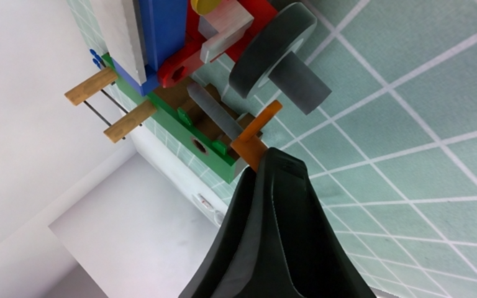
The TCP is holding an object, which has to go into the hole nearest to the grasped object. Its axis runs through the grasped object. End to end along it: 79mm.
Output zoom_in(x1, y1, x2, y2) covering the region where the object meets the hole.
zoom_in(150, 60, 250, 160)
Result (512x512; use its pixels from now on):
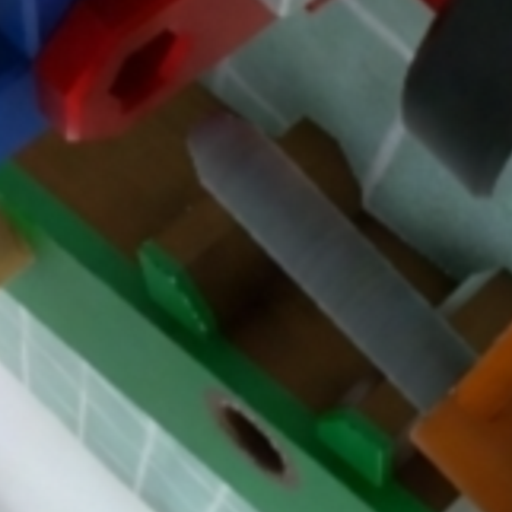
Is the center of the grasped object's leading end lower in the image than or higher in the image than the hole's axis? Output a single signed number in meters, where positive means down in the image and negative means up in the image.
0.000
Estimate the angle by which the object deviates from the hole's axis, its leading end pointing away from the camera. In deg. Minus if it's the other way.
+1
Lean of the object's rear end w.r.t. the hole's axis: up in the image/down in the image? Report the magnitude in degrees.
down, 1°
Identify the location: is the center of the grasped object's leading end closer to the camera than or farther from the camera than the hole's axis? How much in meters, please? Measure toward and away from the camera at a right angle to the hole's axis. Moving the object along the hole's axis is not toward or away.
farther, 0.006 m
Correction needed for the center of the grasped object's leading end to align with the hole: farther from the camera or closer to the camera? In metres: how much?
closer, 0.006 m
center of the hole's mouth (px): (147, 70)
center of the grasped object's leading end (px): (202, 125)
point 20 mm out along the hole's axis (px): (294, 216)
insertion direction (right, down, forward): [-0.71, -0.71, 0.00]
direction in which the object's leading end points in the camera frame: [-0.69, -0.72, 0.02]
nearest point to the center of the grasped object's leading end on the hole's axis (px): (188, 110)
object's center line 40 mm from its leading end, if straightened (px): (481, 403)
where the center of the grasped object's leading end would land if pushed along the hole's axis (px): (163, 87)
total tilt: 2°
